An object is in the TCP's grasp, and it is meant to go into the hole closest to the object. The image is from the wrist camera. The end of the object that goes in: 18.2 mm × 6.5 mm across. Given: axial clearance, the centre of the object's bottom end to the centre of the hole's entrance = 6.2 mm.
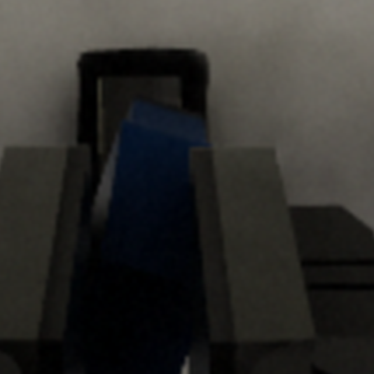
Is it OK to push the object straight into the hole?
No. Turn the object 18° anticlockwise, as seen from its tail end. Then push it straight in.
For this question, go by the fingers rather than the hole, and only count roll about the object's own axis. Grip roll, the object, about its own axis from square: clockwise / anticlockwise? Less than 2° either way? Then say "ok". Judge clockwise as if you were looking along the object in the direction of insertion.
clockwise
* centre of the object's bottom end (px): (137,195)
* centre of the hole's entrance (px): (140,175)
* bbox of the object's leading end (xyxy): [72, 93, 204, 294]
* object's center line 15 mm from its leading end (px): (136,269)
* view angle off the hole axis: 21°
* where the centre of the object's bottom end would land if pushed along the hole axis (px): (138,170)
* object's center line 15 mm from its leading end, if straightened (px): (135,264)
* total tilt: 2°
